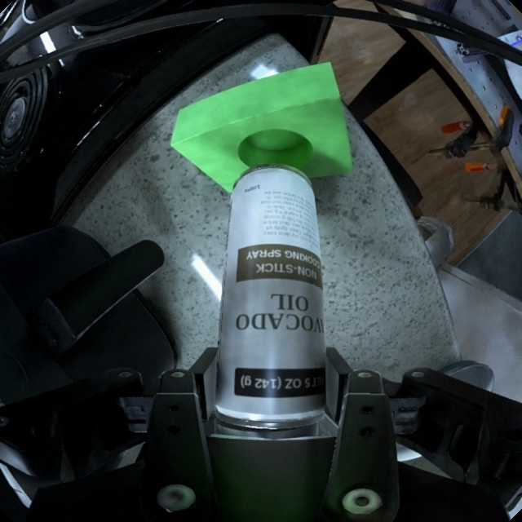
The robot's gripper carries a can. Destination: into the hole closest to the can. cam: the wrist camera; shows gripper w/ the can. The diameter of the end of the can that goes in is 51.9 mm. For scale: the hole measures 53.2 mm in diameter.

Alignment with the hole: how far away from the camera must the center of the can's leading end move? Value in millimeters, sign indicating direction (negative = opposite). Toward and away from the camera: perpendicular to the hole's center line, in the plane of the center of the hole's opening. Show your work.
Leading end at (272, 191), hole at (275, 153)
Gap along the axis ≈ 32.4 mm
Pushed straight in, it lands at (272, 151)
Its miss has a component of 2.1 px closer to the camera
Scale that way ≈ 0.83 px/mm
Offset = 2.1 / 0.83 = 2.5 mm
So: 2.5

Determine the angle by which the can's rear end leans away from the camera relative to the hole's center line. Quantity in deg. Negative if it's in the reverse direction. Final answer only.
-13

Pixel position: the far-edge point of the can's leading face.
(273, 214)

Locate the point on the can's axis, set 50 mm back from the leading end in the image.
(272, 263)

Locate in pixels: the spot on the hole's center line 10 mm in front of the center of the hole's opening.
(275, 165)

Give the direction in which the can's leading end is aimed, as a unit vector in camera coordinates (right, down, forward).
[0.02, -0.91, 0.41]

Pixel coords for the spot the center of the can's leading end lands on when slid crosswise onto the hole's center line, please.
(276, 193)
